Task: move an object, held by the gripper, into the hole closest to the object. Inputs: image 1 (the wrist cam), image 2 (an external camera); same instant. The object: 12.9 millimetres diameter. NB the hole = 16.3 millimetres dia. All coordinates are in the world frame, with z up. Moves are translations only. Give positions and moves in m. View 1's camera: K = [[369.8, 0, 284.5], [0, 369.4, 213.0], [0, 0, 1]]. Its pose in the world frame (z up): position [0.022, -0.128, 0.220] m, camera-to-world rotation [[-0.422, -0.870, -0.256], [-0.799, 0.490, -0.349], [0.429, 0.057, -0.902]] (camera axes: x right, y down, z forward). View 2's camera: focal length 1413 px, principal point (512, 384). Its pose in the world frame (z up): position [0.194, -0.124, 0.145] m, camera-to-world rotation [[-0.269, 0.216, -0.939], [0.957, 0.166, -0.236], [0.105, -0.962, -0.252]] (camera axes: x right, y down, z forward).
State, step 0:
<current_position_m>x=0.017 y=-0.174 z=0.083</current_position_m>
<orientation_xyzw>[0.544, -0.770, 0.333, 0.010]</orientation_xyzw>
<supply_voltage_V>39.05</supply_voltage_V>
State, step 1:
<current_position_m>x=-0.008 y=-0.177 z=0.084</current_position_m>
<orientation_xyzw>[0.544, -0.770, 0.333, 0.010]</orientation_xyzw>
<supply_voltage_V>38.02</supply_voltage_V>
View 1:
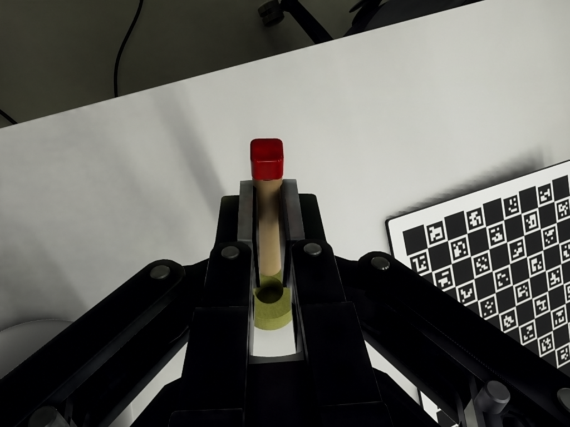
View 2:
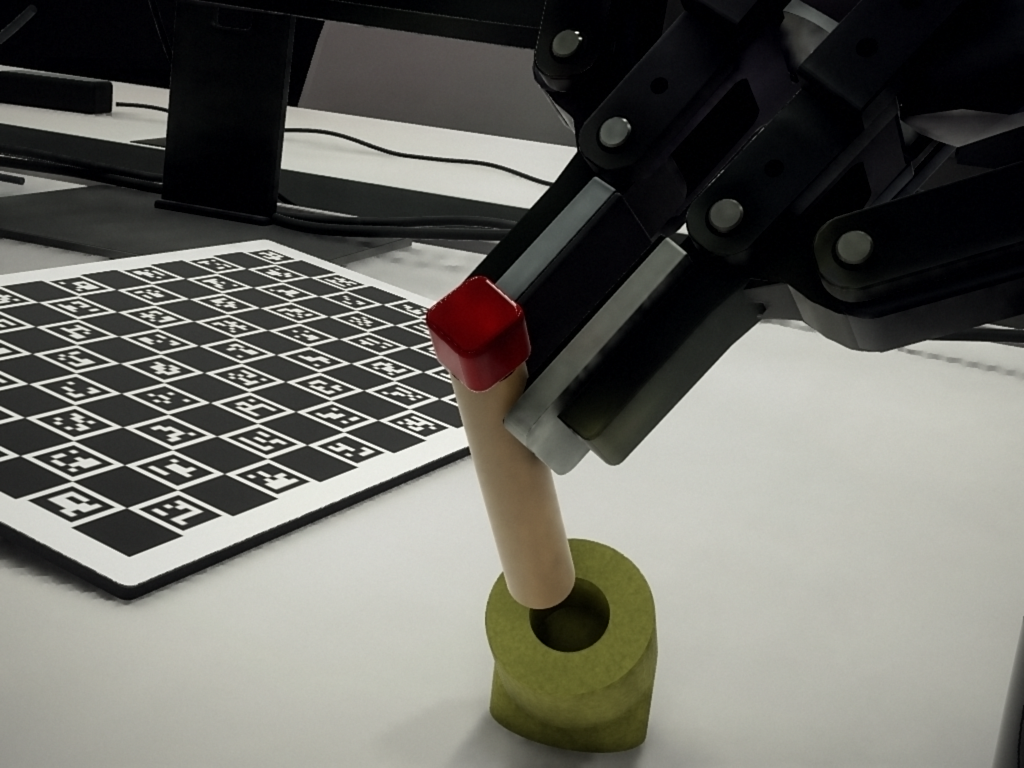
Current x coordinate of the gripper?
-0.008 m

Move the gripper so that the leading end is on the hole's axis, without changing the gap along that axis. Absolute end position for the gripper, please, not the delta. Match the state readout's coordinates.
x=-0.010 y=-0.174 z=0.086

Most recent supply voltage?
38.02 V
